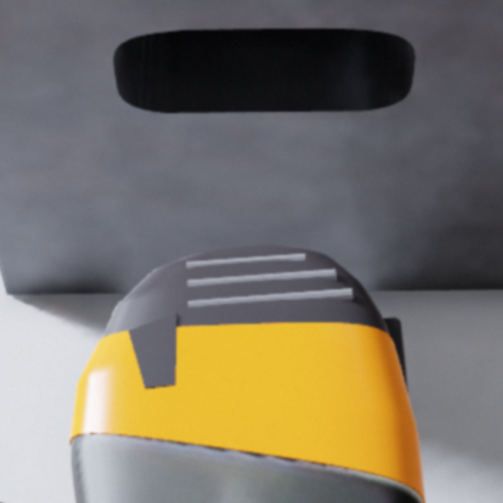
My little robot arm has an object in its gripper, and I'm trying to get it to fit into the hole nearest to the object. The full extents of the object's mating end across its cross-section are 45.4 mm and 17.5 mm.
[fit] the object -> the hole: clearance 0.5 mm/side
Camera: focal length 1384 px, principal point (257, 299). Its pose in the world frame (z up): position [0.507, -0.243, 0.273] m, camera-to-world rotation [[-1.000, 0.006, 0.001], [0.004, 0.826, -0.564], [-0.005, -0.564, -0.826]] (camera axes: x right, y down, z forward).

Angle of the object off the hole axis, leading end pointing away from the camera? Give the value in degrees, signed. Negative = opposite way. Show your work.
If it were straight, the object would be seen about 54° from end-on
It's seen about 53° from end-on
Its back end leans 54 - 53 = 1° towards the camera, so its leading end points away from the camera
=> 1

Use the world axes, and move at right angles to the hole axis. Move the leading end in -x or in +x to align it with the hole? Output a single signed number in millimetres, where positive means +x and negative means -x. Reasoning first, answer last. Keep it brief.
Move right ≈ 3.1 mm, along [-1.00, 0.00, 0.00]
Move away from the camera ≈ -3.9 mm, along [0.00, 0.00, -1.00]
x: 3.1 × -1.0 + -3.9 × 0.0 = -3.1 mm
=> -3.1

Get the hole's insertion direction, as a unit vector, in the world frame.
[0.00, -1.00, 0.00]

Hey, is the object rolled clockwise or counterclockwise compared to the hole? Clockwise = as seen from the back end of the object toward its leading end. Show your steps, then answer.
Across its leading end, its midline runs from (161, 280) to (327, 262)
Matched to the hole, that would run from (160, 273) to (327, 269)
So it's rolled about 8° counterclockwise
=> Counterclockwise

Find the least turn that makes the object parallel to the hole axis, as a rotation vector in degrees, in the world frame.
[-1, 0, -1]

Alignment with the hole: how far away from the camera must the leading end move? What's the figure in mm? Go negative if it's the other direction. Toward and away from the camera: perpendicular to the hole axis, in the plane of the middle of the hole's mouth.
-3.9

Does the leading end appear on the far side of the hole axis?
Yes

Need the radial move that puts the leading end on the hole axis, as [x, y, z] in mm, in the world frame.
[-3.1, 0.0, 3.9]

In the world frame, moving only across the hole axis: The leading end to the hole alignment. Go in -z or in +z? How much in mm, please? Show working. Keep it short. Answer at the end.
Move right ≈ 3.1 mm, along [-1.00, 0.00, 0.00]
Move away from the camera ≈ -3.9 mm, along [0.00, 0.00, -1.00]
z: 3.1 × 0.0 + -3.9 × -1.0 = 3.9 mm
=> 3.9 mm +z

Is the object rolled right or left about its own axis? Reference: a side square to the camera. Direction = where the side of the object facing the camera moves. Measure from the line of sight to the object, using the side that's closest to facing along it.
Left

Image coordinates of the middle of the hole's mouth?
(264, 71)

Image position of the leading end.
(244, 271)

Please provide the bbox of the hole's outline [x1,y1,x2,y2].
[113, 28, 414, 112]

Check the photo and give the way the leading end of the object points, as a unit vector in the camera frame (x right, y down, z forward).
[-0.02, -0.81, 0.58]

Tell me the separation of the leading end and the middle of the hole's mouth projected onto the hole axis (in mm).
35.1

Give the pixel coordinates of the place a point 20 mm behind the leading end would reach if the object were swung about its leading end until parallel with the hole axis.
(243, 392)

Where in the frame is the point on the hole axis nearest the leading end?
(266, 255)

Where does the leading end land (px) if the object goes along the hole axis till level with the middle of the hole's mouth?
(244, 89)
